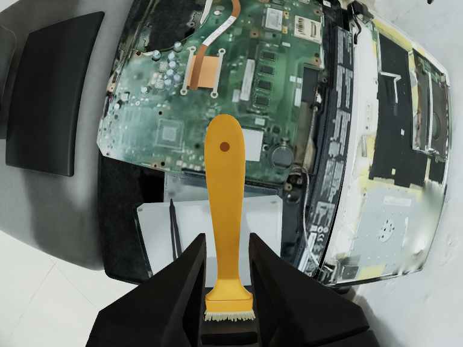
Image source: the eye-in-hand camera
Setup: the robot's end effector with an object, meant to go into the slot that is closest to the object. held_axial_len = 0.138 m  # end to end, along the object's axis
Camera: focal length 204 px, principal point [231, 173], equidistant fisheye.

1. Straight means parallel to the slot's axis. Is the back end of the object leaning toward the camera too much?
Yes
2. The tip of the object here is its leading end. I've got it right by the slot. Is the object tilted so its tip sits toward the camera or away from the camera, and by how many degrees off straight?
Tip away from the camera, 7°
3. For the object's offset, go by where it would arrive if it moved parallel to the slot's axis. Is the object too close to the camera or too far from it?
Too close
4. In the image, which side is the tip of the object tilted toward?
Left
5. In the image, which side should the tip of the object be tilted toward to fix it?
Right
